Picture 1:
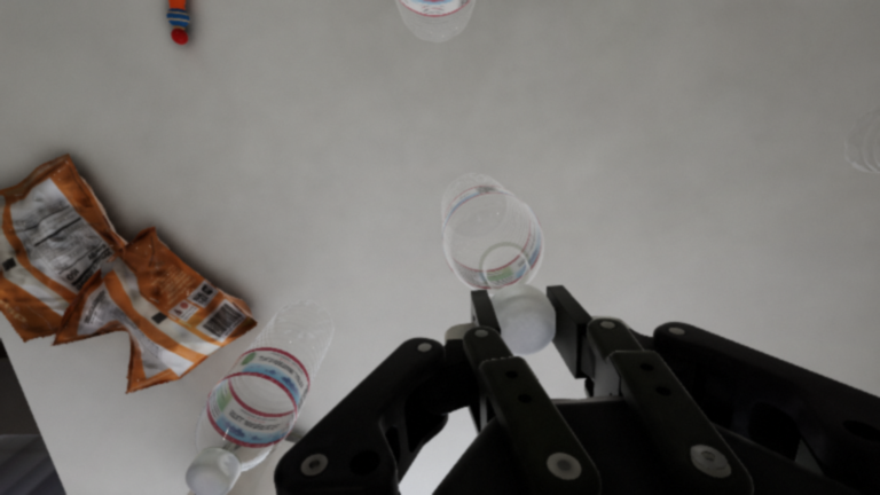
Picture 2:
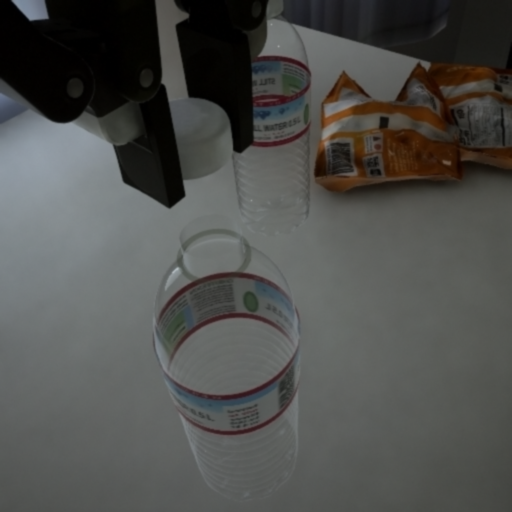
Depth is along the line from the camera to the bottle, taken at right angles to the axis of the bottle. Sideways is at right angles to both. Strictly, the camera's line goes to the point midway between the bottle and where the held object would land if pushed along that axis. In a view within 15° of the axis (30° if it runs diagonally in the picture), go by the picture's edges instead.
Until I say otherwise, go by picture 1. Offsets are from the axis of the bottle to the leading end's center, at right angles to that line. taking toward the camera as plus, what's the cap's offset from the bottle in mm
-4.0 mm

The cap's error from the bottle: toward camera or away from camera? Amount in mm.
Away from camera, 4.0 mm.

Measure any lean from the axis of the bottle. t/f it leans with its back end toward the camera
true

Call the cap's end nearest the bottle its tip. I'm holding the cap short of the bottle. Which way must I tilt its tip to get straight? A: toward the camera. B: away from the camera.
A

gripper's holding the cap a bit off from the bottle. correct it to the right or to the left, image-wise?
to the right

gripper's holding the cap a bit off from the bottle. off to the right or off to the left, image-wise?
to the left

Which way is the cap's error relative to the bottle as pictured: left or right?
Left
